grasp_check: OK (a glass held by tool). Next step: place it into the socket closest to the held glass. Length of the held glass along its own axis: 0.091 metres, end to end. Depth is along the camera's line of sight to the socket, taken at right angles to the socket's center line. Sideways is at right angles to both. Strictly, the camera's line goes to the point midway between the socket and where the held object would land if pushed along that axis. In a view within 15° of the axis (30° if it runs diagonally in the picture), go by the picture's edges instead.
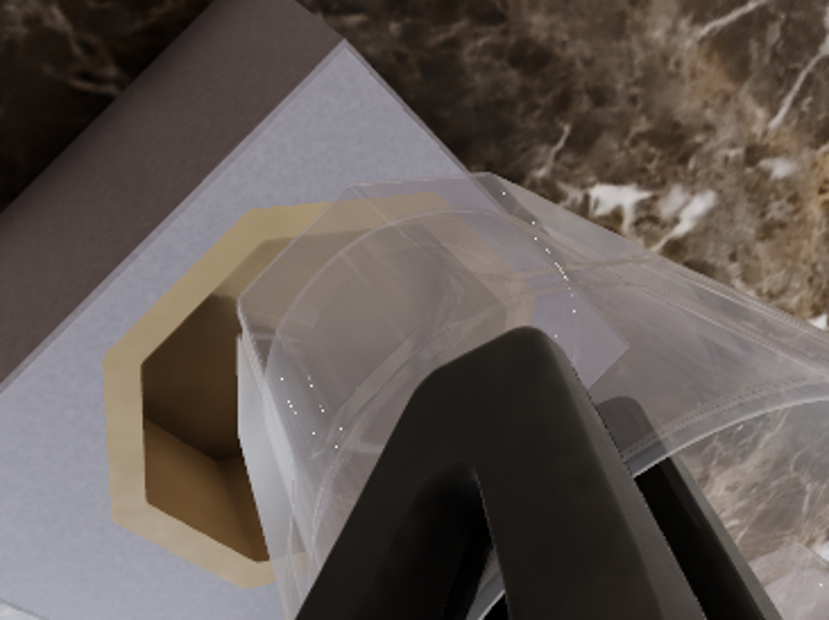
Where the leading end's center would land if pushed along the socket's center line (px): x=398, y=325
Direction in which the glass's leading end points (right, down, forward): [-0.42, -0.36, 0.83]
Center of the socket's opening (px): x=335, y=400
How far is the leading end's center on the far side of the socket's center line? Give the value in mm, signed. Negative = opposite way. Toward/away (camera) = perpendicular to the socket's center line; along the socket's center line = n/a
-5.7
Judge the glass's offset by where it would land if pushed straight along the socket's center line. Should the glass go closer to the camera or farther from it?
Farther
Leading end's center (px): x=409, y=339
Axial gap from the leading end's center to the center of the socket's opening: 5.0 mm
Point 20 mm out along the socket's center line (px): x=375, y=464
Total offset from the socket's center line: 18.0 mm
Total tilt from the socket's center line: 3°
